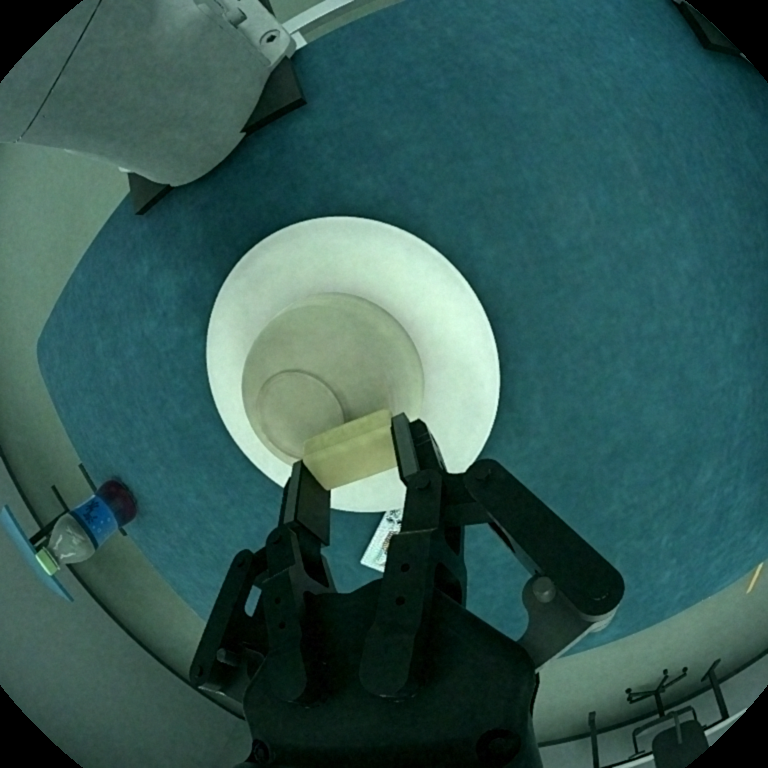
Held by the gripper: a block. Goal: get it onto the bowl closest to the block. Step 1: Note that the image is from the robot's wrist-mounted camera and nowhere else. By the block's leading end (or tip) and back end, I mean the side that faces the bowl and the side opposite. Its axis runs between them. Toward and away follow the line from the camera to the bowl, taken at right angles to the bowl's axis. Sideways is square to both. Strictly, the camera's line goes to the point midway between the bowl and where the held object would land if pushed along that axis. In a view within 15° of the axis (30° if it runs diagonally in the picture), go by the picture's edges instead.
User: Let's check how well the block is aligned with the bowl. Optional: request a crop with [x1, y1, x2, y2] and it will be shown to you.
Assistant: [180, 190, 570, 580]
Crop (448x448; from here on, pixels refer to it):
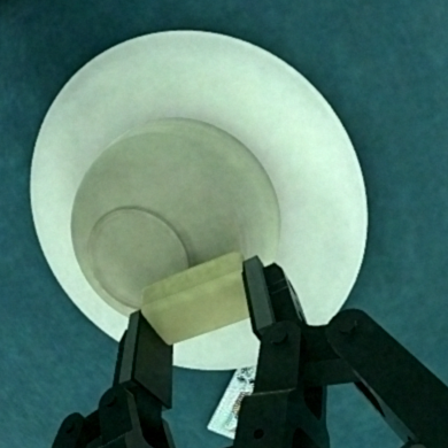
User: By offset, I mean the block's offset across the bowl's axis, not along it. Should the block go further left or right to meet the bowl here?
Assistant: left
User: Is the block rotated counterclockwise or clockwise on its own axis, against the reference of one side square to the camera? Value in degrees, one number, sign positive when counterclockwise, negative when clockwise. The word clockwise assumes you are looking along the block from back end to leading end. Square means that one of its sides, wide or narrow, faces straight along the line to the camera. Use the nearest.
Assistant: 21
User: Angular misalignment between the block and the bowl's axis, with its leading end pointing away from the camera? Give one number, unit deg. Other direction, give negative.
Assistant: -1
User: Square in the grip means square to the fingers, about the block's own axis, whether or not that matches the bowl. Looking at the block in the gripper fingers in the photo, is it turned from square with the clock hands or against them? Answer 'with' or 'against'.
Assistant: with
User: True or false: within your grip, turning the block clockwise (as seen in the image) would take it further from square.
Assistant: True
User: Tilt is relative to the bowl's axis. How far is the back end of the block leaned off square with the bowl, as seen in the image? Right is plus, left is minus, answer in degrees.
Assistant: 24°
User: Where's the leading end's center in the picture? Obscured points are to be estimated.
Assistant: [200, 286]
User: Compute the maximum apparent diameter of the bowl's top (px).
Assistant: 113 px
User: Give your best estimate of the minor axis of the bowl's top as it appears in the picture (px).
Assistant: 91 px
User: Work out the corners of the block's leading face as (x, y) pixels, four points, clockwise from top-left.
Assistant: [139, 285], [239, 246], [259, 287], [167, 320]
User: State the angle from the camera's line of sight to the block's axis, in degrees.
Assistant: 44°
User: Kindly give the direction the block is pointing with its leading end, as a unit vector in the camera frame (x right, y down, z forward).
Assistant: [-0.13, -0.56, 0.82]
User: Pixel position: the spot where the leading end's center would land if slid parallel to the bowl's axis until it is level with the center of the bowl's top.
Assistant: [205, 278]
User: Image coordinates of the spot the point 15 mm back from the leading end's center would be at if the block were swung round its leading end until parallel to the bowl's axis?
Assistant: [189, 305]
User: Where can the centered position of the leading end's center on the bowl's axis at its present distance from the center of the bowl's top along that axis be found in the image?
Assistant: [129, 269]
